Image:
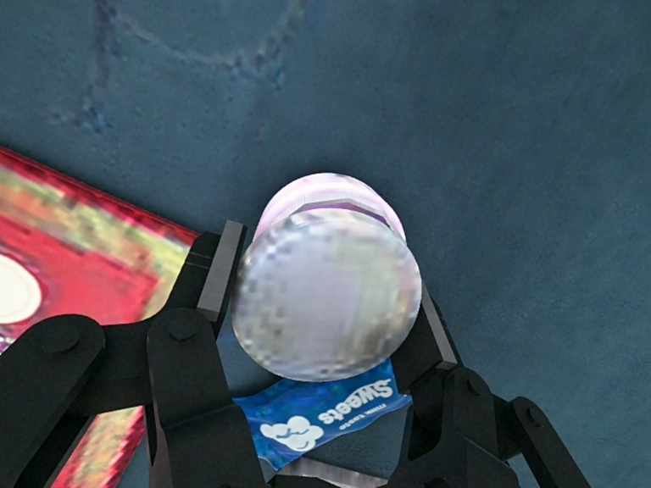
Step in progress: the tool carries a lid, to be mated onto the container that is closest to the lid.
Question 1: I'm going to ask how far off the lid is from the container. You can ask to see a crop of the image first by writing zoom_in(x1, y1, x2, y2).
zoom_in(140, 140, 410, 410)
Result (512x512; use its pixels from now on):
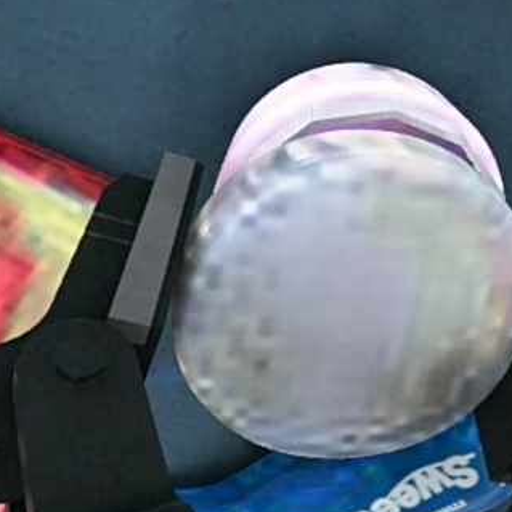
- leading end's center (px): (351, 292)
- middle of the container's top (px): (368, 249)
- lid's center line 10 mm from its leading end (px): (361, 326)
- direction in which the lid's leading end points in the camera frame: [-0.15, -0.40, 0.90]
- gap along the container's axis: 9 mm
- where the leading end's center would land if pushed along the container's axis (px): (347, 264)
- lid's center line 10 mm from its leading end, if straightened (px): (356, 327)
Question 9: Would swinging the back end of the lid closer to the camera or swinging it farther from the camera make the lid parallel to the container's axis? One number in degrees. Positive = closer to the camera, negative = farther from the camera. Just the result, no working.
0
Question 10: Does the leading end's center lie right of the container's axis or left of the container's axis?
left
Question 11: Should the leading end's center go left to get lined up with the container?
no
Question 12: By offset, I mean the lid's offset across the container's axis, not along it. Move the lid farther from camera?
No
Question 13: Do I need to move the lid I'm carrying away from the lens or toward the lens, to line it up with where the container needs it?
I need to move it toward the lens.
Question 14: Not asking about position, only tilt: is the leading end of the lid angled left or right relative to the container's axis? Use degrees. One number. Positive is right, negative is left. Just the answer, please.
-4
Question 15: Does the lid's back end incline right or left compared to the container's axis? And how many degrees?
4 degrees right
